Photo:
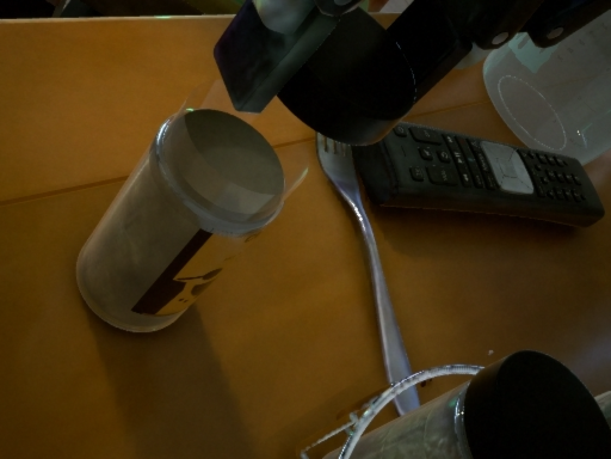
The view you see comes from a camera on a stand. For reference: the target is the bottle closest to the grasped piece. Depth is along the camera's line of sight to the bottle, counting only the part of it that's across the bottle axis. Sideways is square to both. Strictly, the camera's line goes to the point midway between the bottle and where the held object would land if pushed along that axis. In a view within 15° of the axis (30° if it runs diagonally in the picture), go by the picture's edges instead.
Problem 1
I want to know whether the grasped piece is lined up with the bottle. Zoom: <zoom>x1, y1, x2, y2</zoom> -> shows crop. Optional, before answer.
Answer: <zoom>80, 0, 460, 380</zoom>
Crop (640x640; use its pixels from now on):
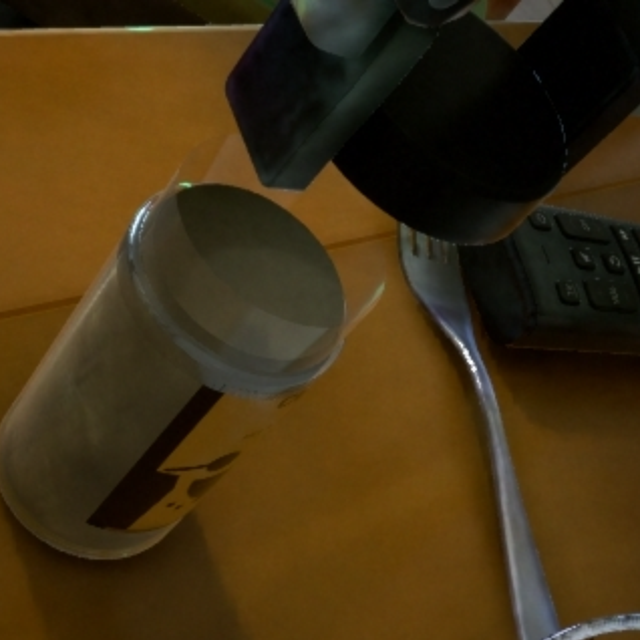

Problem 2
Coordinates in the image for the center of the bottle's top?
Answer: (252, 268)

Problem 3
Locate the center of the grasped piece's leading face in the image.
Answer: (415, 134)

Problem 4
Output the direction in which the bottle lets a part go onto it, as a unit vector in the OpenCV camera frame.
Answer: [-0.54, 0.51, 0.67]

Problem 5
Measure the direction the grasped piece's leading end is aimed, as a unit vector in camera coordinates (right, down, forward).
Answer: [-0.54, 0.50, 0.68]

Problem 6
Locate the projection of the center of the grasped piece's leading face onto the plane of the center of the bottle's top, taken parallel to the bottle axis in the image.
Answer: (318, 247)

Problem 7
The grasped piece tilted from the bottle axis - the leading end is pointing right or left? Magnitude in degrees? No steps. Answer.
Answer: 1° left

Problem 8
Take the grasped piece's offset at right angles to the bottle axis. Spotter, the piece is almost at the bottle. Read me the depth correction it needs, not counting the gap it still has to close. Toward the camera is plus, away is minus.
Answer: +16 mm

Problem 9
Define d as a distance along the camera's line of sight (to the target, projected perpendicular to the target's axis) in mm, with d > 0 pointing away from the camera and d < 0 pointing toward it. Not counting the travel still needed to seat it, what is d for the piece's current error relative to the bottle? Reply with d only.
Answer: 16
